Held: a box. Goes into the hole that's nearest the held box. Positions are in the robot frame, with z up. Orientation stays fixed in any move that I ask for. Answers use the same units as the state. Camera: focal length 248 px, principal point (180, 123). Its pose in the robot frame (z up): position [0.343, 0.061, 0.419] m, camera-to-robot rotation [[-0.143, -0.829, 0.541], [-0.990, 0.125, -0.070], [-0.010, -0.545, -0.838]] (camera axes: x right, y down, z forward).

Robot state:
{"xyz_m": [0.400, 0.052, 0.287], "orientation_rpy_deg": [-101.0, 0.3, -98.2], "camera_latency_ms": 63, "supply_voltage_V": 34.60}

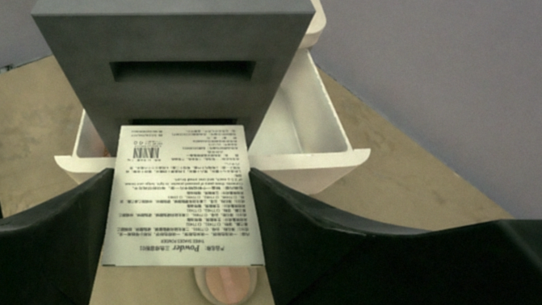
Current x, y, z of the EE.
[0.400, 0.052, 0.287]
